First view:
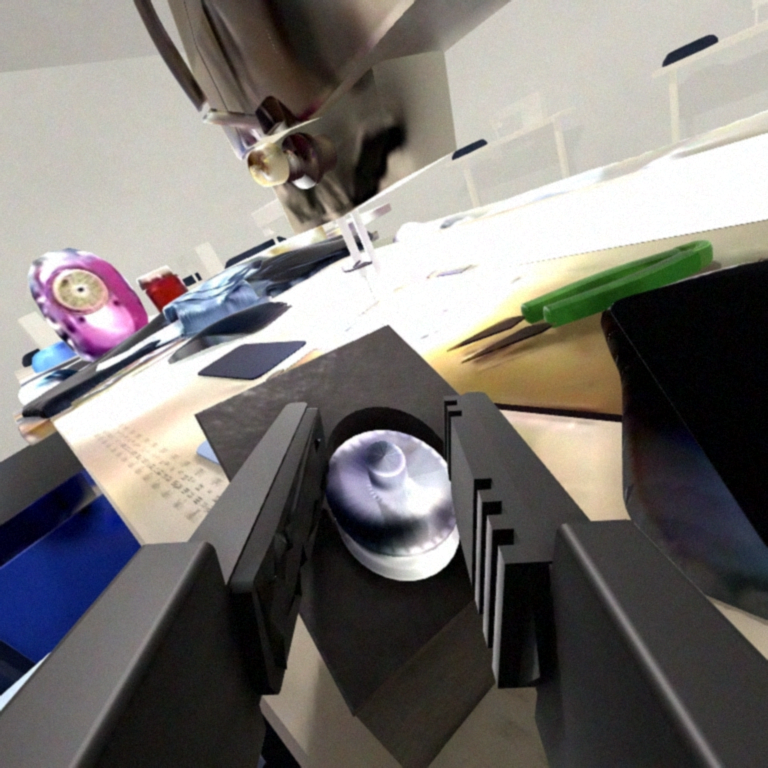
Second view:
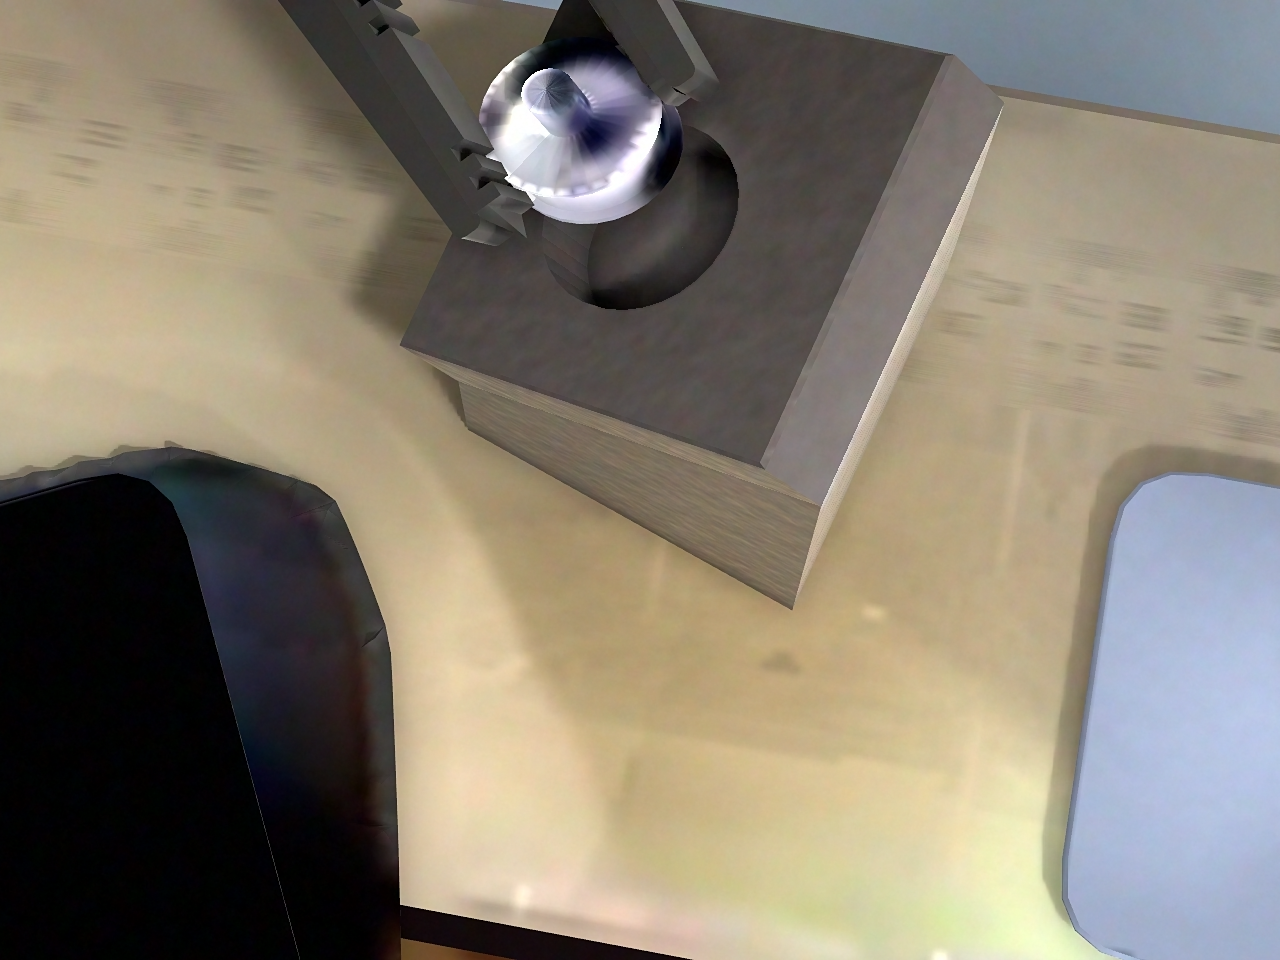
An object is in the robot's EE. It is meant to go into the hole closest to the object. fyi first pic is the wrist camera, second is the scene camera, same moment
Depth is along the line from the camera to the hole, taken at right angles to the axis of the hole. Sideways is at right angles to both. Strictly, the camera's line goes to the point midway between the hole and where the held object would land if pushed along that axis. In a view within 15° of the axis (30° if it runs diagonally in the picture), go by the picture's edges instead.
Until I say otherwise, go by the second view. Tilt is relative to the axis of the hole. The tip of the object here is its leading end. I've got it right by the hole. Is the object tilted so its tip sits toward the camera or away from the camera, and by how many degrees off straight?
Tip away from the camera, 9°
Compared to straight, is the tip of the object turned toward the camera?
No
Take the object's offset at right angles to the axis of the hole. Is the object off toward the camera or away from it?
away
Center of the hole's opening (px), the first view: (391, 463)
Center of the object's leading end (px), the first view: (395, 513)
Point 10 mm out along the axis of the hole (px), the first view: (395, 438)
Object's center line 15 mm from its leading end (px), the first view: (390, 467)
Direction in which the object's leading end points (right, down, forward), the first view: [0.07, 0.71, 0.71]
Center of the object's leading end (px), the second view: (593, 145)
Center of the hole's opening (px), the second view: (638, 214)
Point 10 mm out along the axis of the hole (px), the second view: (591, 179)
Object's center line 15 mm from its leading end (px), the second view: (540, 91)
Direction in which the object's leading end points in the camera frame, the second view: [0.40, 0.33, 0.85]
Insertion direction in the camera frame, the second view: [0.56, 0.35, 0.75]
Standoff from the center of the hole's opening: 2.5 mm
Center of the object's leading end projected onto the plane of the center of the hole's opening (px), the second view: (605, 154)
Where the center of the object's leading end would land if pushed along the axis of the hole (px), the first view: (394, 517)
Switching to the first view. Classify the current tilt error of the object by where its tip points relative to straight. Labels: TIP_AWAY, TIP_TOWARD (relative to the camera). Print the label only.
TIP_TOWARD
